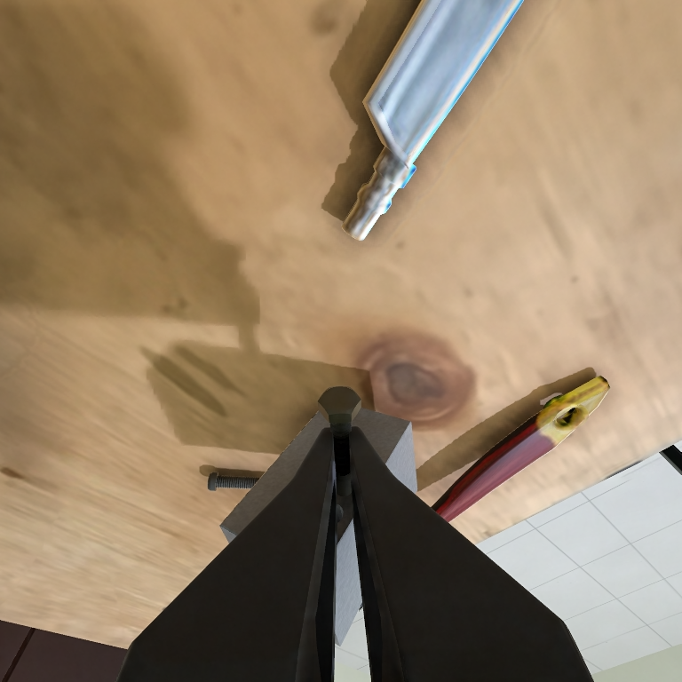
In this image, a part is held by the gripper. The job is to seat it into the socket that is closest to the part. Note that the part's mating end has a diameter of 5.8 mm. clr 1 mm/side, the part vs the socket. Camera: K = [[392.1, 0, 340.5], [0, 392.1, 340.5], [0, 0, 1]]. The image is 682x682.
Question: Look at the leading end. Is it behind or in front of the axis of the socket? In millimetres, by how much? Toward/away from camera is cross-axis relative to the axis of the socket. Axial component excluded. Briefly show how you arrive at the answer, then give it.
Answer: Leading end at (343, 489), socket at (330, 514)
Gap along the axis ≈ 2.6 mm
Pushed straight in, it lands at (345, 494)
Its miss has a component of 14.8 px away from the viewer
Scale that way ≈ 2.7 px/mm
Offset = 14.8 / 2.7 = 5.5 mm
Answer: Behind, 5.5 mm
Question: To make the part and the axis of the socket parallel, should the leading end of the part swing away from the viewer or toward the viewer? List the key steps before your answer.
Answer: Leading end at (343, 489)
30 mm back along its center line: (340, 426)
If it were straight, that would be at (327, 420)
The difference has a component of 8.5 px toward the viewer
At about 2.48 px/mm, that's 8.5 / 2.48 = 3.4 mm
Its tail end leans asin(3.4 / 30) = 7° that way, so its leading end points away from the viewer
Answer: Toward
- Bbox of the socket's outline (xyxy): [318, 503, 343, 525]
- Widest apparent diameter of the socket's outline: 26 px
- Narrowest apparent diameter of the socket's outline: 22 px
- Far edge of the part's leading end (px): (341, 481)
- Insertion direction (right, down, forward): [0.16, 0.84, 0.52]
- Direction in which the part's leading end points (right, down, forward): [0.03, 0.80, 0.60]
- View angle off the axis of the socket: 36°
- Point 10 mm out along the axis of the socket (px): (324, 493)
